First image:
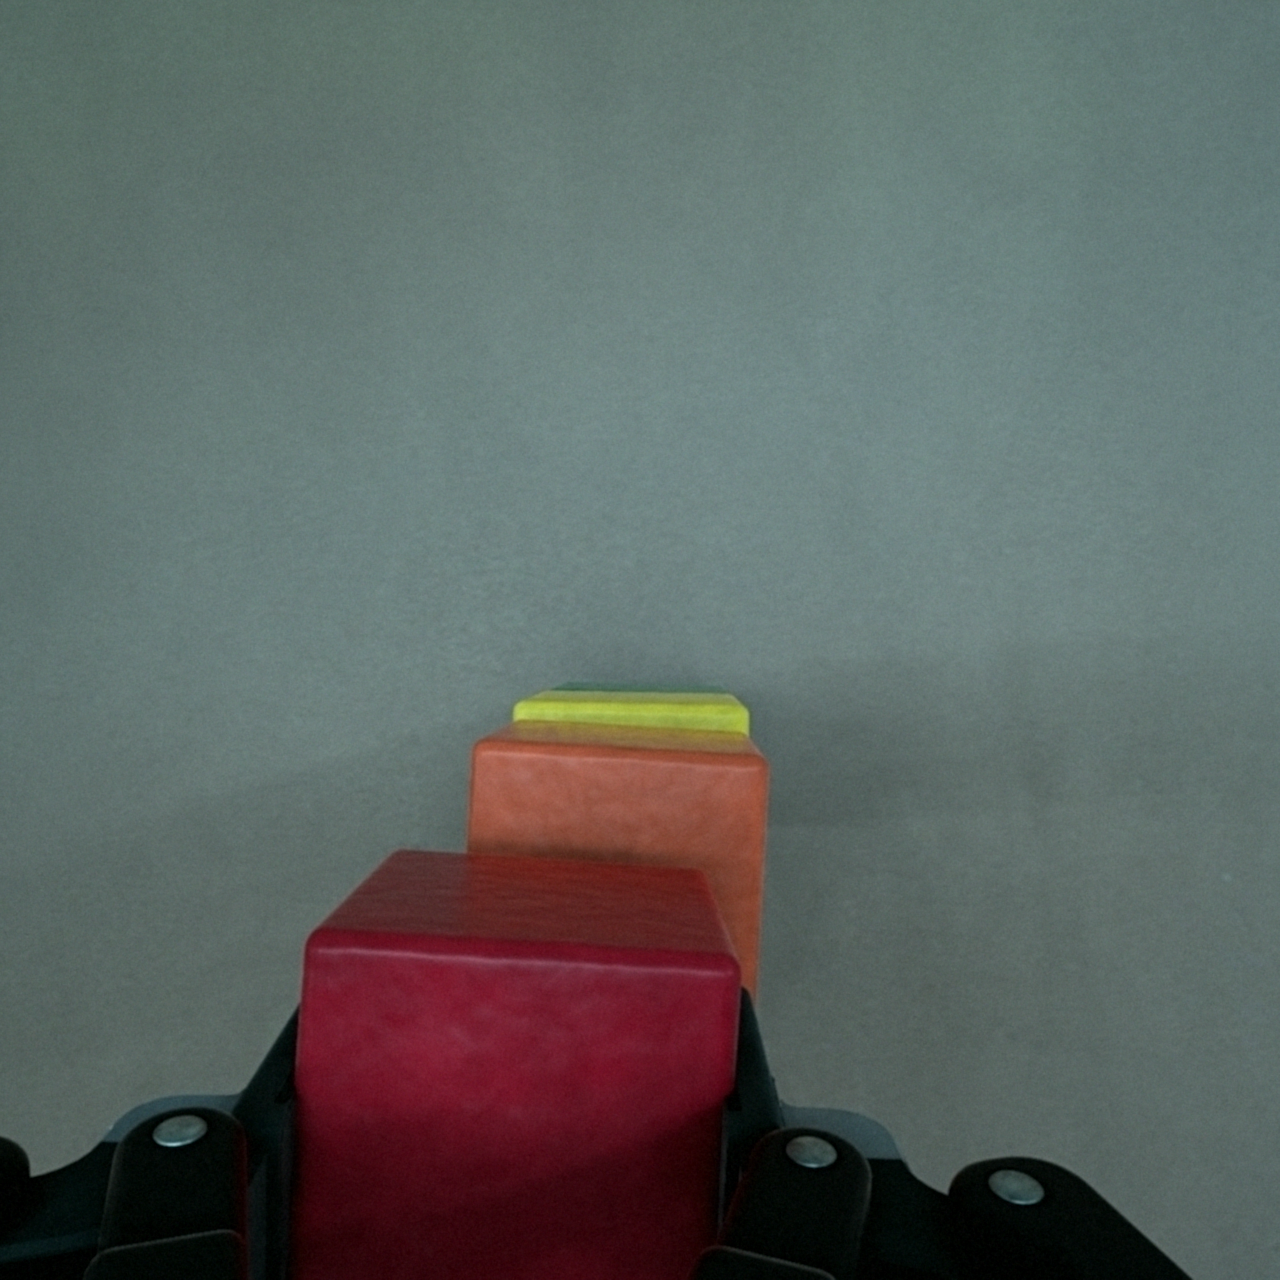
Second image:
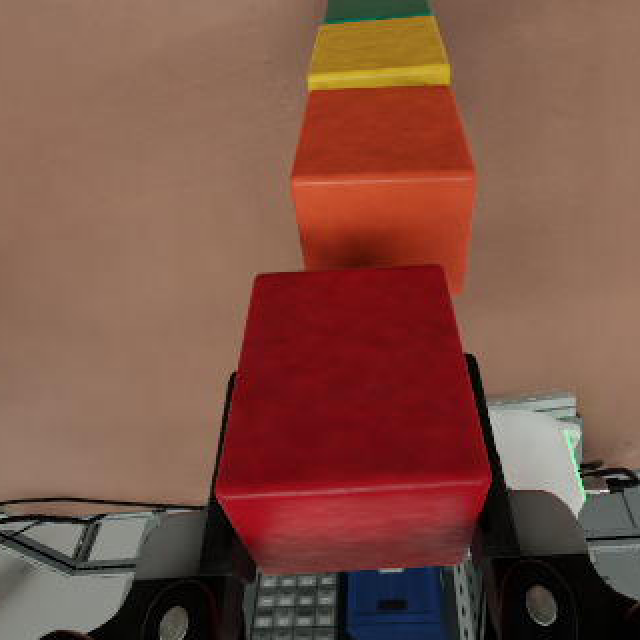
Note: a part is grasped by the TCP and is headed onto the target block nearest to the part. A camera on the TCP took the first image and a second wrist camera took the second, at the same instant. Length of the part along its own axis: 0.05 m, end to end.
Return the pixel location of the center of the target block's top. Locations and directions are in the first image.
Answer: (611, 901)

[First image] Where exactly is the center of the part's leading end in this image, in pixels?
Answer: (538, 1015)

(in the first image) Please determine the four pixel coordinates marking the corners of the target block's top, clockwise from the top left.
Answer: (471, 740), (770, 759), (752, 1062), (454, 1041)

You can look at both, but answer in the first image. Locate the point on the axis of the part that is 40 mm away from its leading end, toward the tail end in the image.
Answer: (515, 1130)

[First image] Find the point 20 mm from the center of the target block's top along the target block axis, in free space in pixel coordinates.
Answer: (604, 932)

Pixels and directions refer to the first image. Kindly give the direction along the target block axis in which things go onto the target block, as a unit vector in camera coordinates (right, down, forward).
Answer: [0.03, 0.00, 1.00]

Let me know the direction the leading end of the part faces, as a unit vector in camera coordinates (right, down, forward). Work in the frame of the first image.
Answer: [-0.02, -0.01, 1.00]

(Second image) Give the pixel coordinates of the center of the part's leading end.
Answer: (353, 321)

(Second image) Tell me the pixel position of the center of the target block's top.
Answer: (384, 245)

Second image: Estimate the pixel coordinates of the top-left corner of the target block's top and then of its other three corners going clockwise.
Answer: (288, 181), (479, 175), (463, 298), (309, 300)

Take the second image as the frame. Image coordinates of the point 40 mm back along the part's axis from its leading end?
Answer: (357, 483)

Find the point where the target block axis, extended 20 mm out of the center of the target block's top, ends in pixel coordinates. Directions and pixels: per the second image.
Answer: (386, 303)

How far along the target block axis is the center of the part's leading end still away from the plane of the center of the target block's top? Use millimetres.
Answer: 15.4 mm

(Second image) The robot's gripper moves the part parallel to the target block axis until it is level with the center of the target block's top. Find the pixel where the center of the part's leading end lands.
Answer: (354, 278)

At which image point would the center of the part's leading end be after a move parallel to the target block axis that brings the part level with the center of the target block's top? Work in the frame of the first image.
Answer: (549, 984)

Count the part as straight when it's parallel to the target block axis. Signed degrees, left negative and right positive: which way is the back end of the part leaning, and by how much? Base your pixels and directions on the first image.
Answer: +3°

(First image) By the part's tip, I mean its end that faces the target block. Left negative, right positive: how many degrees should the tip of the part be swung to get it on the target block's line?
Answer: 3°

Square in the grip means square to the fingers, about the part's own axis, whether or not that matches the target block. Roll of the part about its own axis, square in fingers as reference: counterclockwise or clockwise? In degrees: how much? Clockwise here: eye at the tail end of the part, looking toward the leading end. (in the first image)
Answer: clockwise, 2°

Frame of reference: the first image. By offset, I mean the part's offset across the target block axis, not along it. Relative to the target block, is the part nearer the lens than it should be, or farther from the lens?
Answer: Farther

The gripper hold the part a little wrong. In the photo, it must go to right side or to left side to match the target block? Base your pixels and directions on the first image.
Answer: Right side

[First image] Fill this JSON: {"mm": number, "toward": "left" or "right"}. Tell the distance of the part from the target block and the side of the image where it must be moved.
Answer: {"mm": 5.9, "toward": "right"}

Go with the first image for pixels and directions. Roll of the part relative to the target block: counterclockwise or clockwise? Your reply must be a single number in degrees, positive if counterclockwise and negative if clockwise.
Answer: -1

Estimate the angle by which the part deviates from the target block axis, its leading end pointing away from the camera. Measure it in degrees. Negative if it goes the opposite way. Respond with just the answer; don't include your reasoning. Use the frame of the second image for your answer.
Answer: 0

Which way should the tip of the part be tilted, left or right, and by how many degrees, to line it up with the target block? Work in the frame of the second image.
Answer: Right, 3 degrees

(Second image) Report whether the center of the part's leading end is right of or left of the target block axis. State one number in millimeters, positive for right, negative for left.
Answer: -8.9

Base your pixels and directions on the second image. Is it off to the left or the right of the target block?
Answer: left
